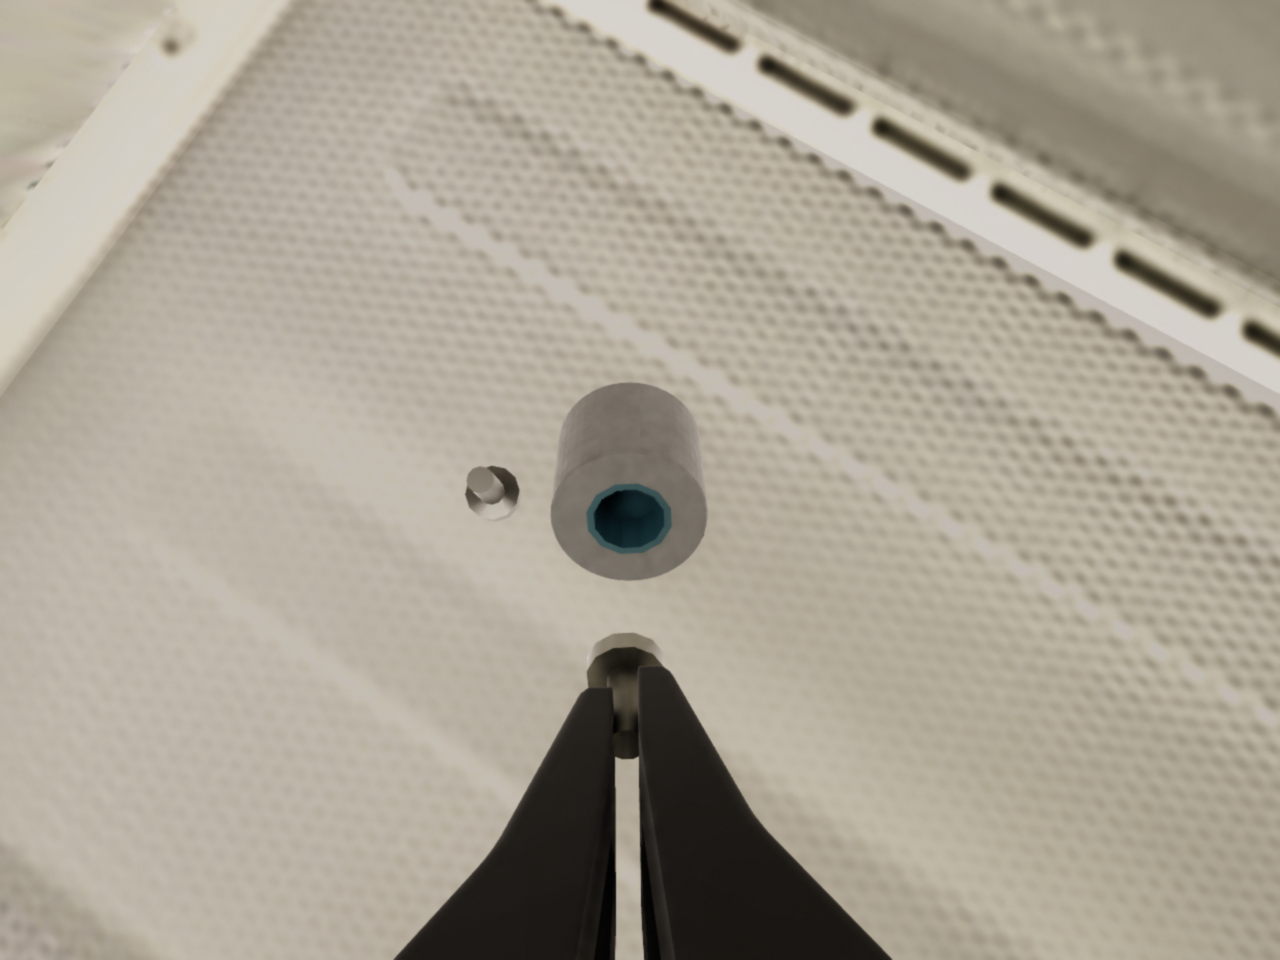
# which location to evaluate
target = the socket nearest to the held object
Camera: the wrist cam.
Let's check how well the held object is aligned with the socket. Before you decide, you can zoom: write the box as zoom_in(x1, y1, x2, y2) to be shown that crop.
zoom_in(420, 280, 930, 790)
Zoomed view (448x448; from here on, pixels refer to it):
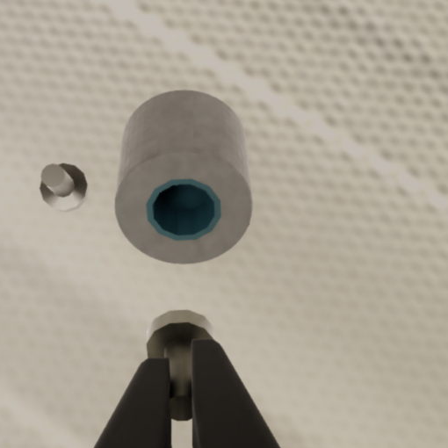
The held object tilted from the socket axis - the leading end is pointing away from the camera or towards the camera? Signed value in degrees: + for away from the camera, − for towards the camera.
1
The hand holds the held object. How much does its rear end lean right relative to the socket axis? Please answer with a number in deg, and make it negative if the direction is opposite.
1
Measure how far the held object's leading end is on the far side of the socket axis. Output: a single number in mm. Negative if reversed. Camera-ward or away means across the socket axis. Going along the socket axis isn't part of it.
-2.4
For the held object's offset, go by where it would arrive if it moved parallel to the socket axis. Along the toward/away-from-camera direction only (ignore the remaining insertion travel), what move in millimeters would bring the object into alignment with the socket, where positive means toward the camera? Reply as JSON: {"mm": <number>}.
{"mm": -2.4}
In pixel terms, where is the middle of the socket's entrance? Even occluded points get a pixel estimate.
(183, 210)
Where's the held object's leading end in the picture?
(180, 336)
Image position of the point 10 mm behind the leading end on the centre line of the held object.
(181, 390)
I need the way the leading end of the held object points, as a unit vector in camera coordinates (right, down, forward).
[-0.02, -0.52, 0.85]
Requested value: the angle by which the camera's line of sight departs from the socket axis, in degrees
35
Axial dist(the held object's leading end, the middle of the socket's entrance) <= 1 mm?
No
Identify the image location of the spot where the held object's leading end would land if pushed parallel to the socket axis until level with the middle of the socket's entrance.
(182, 198)
